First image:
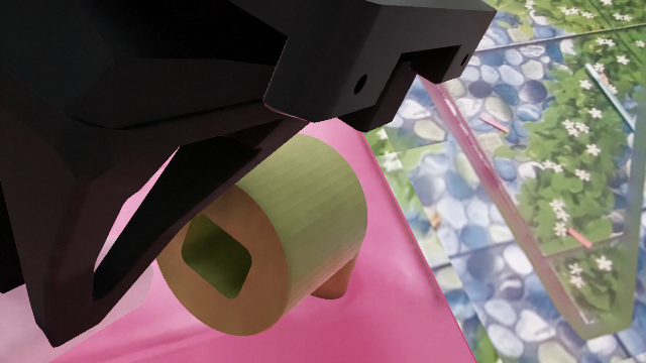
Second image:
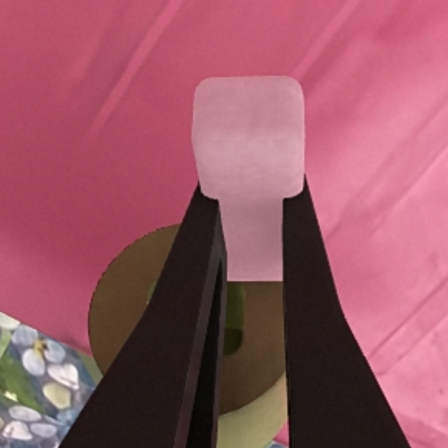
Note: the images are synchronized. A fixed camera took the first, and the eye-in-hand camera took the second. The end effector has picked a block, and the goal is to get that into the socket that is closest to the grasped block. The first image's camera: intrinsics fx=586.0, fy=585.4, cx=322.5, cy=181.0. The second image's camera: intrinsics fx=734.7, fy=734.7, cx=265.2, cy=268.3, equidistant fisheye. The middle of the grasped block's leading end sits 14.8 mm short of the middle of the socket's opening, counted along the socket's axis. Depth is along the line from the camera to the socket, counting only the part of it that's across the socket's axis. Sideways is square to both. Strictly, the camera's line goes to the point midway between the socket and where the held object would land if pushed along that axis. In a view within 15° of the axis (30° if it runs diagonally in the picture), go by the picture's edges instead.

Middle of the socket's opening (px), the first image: [215, 256]
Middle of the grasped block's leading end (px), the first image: [132, 267]
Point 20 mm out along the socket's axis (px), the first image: [161, 288]
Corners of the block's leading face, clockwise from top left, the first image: [115, 232], [159, 266], [148, 302], [106, 268]
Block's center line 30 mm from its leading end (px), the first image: [31, 321]
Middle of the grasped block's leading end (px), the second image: [258, 255]
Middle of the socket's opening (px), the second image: [194, 314]
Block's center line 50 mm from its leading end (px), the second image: [247, 103]
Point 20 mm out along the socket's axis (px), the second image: [185, 273]
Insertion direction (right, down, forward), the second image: [0.00, 0.46, 0.89]
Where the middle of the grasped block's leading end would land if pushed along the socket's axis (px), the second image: [259, 286]
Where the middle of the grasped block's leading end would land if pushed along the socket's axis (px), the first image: [172, 246]
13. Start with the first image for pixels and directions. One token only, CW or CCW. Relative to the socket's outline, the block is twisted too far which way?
CCW
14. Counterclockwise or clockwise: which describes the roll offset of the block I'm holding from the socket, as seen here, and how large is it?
Counterclockwise, 2°.
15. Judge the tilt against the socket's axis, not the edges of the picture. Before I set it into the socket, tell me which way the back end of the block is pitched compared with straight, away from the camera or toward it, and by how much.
Toward the camera by 2°
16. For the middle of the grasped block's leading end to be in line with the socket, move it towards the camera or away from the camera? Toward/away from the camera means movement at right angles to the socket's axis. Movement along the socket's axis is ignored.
Towards
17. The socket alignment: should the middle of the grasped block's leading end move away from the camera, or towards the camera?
Towards
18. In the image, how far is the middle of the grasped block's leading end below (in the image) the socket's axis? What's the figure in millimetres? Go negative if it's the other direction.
-8
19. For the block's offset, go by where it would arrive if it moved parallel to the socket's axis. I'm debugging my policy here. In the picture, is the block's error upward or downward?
Upward
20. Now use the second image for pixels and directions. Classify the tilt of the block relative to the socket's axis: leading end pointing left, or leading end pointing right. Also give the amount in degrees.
Right, 1 degree
